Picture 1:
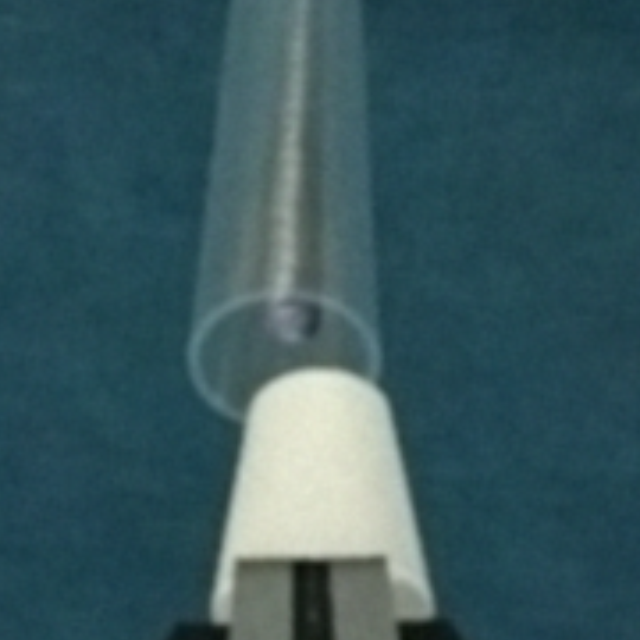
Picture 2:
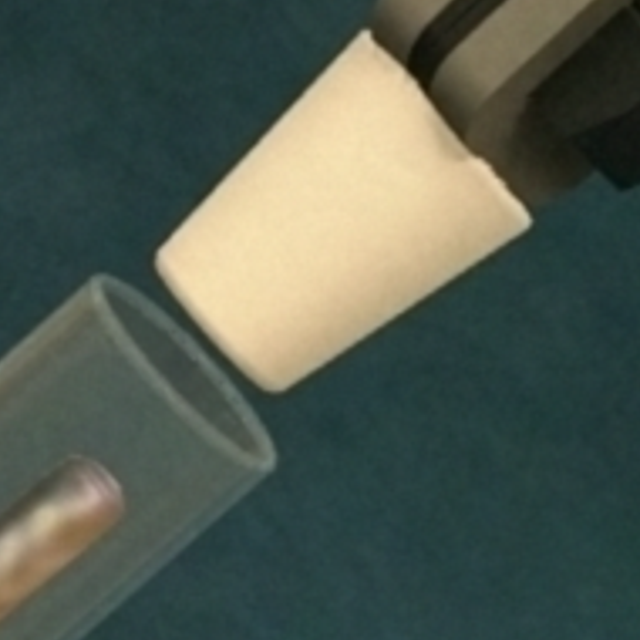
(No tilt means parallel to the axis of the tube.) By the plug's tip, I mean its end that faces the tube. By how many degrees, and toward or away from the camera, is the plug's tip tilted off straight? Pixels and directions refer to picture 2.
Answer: 4 degrees, toward the camera.

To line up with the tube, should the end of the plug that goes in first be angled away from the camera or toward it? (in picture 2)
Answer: away

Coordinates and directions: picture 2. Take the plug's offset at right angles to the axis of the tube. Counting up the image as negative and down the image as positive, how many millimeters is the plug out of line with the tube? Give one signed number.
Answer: -1.2 mm

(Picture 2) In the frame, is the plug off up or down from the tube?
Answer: up

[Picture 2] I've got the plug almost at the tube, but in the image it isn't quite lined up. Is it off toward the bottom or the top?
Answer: top

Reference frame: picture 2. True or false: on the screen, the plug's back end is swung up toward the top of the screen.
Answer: False

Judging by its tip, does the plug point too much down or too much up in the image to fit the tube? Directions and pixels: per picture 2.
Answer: up

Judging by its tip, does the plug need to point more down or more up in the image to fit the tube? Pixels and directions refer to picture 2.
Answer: down

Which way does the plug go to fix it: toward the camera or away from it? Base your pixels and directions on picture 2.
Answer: Toward the camera, 5.6 mm.

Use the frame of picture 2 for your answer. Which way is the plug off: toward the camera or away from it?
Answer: Away from the camera, 5.6 mm.
